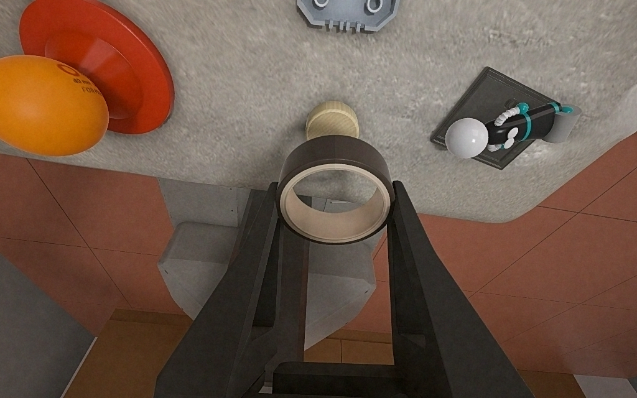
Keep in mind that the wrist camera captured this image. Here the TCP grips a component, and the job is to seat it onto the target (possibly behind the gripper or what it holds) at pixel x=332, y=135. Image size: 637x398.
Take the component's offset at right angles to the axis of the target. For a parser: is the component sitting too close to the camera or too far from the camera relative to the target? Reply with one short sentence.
It is too close to the camera.
